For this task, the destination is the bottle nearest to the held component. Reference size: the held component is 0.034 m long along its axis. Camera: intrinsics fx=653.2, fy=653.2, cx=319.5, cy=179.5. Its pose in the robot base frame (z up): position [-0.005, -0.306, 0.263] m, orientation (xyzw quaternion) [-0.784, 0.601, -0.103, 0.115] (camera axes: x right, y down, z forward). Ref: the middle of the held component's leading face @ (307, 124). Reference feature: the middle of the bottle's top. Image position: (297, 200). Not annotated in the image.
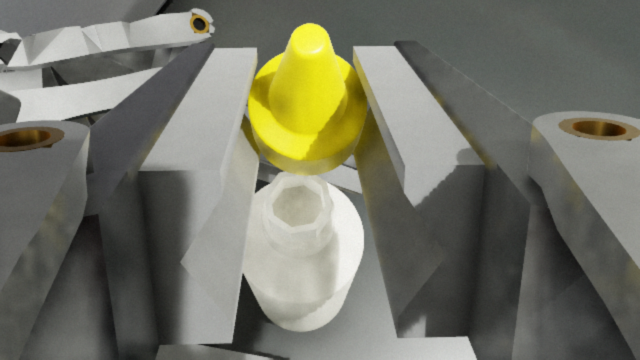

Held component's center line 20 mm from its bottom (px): (308, 80)
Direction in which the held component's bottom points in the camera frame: [-0.03, 0.25, 0.97]
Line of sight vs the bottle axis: 16°
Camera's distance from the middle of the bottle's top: 14.6 cm
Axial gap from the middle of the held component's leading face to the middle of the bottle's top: 30 mm
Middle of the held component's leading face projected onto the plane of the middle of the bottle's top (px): (306, 175)
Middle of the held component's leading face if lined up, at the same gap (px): (296, 154)
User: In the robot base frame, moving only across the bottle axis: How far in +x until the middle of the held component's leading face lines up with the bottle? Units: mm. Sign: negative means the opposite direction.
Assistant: -6
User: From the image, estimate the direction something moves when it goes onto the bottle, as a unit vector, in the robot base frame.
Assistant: [0.00, 0.00, -1.00]
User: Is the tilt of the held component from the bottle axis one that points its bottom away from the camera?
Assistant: Yes
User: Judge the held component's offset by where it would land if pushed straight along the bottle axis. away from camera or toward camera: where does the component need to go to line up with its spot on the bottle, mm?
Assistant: toward camera, 6 mm
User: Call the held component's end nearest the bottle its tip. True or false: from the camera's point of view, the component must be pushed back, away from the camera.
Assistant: False
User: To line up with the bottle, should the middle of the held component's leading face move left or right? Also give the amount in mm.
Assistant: 2 mm left
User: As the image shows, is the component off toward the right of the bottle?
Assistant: Yes
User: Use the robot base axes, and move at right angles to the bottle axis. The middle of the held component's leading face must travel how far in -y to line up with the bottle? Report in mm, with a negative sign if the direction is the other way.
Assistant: 0
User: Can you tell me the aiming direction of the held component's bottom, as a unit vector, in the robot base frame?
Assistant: [0.05, 0.02, -1.00]
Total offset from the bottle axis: 6 mm
